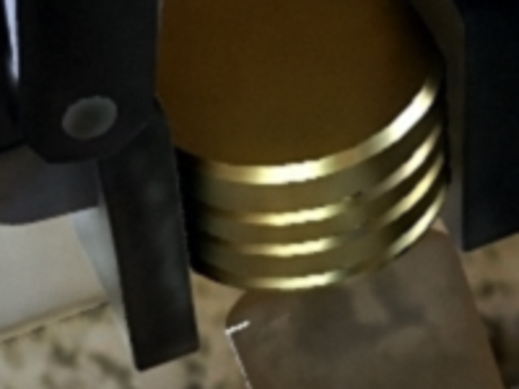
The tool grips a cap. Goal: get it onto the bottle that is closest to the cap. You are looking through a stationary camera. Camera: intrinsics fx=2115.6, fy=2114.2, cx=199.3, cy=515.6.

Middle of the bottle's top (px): (339, 284)
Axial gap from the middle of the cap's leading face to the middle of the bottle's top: 12.2 mm
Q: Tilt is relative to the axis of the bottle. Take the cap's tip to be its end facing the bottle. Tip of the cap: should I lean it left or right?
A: Right.
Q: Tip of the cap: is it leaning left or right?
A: Left.
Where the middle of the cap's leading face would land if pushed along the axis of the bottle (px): (336, 284)
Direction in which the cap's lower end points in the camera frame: [0.13, 0.56, 0.82]
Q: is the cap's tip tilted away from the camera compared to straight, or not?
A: yes
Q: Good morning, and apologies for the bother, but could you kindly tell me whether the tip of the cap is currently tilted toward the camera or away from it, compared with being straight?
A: Away
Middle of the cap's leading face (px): (295, 175)
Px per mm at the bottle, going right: 9.9
